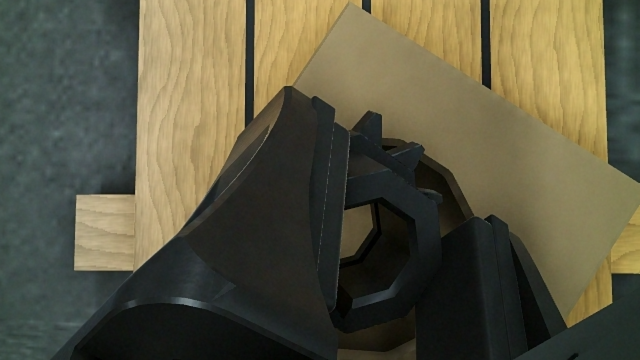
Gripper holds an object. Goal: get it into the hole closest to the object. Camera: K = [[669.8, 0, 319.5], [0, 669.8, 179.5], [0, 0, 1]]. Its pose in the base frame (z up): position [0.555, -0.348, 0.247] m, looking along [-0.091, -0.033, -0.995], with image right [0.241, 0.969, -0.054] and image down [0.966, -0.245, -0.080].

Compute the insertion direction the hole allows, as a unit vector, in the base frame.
[0.00, 0.00, -1.00]

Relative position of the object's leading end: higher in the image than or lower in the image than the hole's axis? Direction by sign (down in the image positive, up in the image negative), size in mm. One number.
-7.4

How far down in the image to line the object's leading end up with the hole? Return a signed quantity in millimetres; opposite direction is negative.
+7.4

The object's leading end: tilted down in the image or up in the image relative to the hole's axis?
Up

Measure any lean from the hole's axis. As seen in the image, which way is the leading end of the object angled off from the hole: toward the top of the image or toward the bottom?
top

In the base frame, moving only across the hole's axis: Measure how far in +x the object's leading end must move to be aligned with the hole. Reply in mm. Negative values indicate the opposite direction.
+9.3

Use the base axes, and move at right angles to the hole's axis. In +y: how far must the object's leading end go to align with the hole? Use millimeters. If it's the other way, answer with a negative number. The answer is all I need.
+7.0

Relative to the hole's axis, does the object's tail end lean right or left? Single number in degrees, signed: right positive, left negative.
+20

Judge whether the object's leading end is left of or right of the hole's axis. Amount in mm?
9.1 mm left

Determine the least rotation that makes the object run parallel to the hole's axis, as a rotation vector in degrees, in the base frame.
[16, -23, 0]

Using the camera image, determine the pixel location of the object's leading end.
(330,219)

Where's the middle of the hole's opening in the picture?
(365,247)

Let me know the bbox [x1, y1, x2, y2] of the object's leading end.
[218, 107, 434, 324]

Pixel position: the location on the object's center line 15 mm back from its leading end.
(350,237)

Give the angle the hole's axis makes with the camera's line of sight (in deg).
1

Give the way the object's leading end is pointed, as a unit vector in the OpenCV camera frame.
[-0.30, -0.23, 0.93]

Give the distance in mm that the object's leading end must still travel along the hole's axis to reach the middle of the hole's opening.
Unclear from nearly end-on: probably 9 to 29 mm. A side view would help.

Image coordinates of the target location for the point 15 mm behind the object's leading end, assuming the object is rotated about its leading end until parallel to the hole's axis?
(328,218)

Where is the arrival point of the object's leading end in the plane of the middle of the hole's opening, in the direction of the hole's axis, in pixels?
(332,220)
